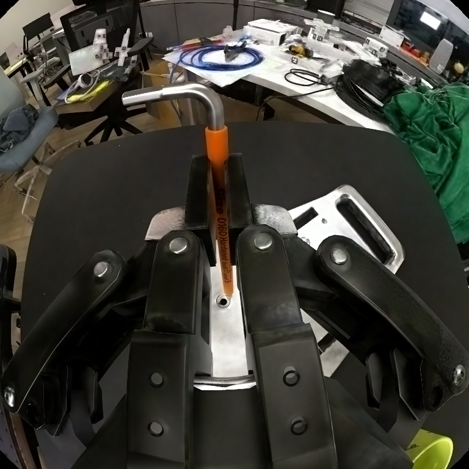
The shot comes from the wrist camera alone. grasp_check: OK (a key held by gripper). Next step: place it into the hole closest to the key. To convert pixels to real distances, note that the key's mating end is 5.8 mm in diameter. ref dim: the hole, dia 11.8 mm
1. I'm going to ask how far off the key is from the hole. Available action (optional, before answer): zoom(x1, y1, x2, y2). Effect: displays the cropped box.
zoom(170, 240, 270, 340)
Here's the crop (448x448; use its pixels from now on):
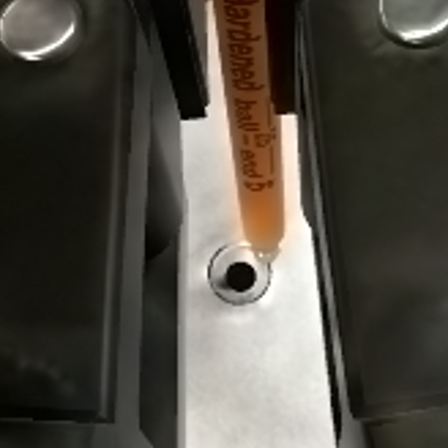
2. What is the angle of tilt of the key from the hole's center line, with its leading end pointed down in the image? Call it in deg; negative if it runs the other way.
15
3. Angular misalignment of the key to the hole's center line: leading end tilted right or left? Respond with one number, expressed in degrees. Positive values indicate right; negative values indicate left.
2
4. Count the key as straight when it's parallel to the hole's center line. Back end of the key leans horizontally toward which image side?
Left
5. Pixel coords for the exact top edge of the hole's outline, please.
(240, 244)
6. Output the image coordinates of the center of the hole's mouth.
(239, 273)
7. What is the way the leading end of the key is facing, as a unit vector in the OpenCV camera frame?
[0.02, 0.63, 0.78]
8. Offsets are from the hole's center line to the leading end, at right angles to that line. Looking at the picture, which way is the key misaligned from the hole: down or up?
Up
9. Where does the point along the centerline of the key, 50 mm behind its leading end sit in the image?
(253, 118)
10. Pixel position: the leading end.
(266, 253)
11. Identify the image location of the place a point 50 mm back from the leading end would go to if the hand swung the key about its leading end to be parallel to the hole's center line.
(266, 207)
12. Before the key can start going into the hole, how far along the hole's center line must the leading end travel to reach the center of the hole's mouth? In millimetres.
Can't tell exactly when looking along the axis: about 0 to 21 mm. A look from the side would settle it.
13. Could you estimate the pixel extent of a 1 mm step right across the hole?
4.9
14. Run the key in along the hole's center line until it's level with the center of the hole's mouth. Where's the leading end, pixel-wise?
(266, 263)
